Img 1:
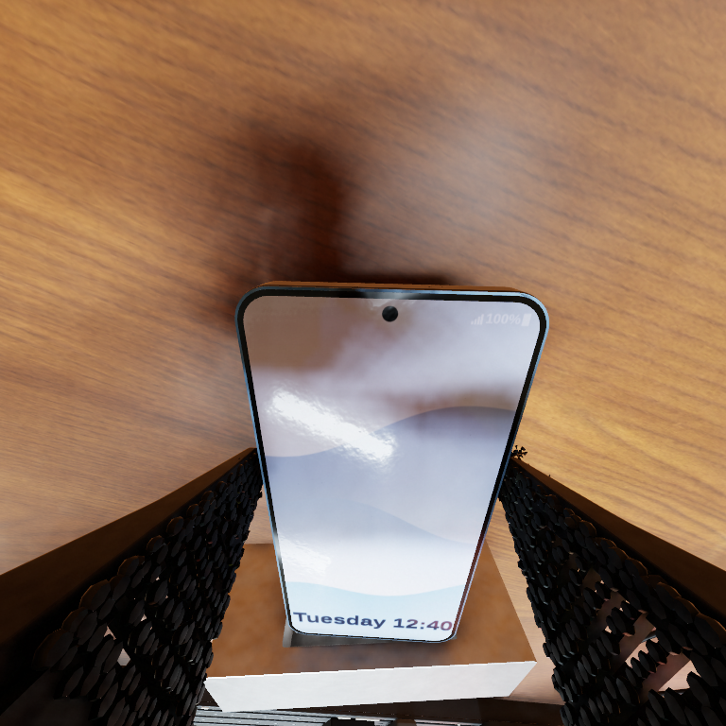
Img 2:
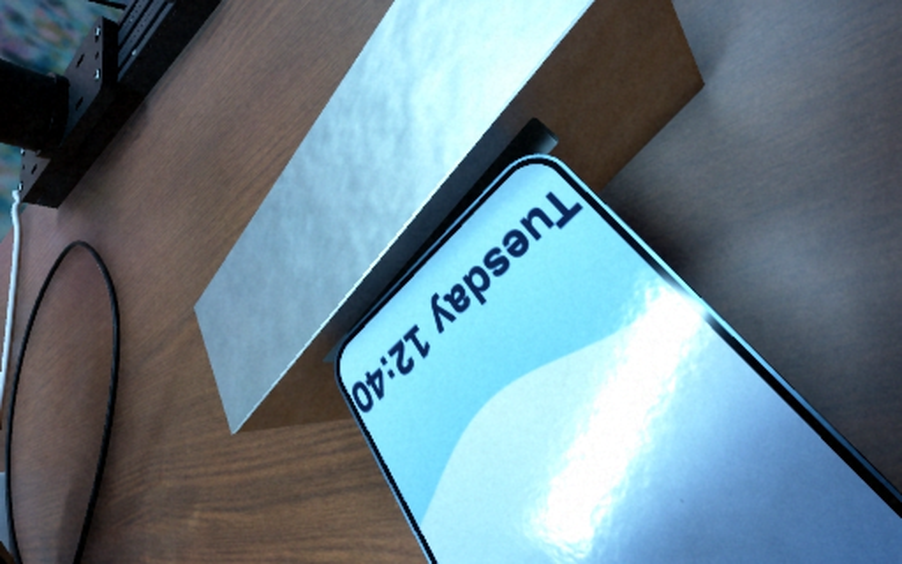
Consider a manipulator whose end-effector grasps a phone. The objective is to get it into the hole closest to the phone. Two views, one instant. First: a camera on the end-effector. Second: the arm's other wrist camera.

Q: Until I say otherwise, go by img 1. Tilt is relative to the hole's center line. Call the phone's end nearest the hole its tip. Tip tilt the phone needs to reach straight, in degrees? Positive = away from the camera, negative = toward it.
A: +4°
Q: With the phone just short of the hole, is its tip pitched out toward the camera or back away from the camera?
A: Out toward the camera
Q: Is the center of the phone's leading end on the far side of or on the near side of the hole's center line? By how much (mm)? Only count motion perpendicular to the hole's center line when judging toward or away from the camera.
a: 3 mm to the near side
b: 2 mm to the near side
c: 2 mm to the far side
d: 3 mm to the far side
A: b
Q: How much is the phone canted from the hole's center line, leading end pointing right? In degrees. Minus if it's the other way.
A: 1
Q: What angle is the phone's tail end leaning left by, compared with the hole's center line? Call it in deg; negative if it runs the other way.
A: 1
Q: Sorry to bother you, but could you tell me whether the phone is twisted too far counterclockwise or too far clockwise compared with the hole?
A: Clockwise
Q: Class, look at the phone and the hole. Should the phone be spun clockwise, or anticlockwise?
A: anticlockwise
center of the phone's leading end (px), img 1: [370, 628]
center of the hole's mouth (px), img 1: [370, 624]
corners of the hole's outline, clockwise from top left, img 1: [287, 610], [448, 604], [457, 639], [281, 647]
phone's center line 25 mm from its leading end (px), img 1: [372, 598]
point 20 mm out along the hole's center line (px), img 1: [371, 604]
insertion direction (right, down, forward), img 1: [-0.03, 0.88, 0.47]
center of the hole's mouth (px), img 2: [430, 260]
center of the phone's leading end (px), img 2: [428, 261]
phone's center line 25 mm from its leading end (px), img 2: [485, 342]
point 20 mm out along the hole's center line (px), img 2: [472, 322]
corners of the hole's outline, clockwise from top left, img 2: [533, 115], [561, 139], [358, 361], [320, 362]
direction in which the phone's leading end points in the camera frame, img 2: [-0.53, -0.73, 0.43]
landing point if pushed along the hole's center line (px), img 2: [426, 258]
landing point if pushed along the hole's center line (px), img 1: [370, 628]
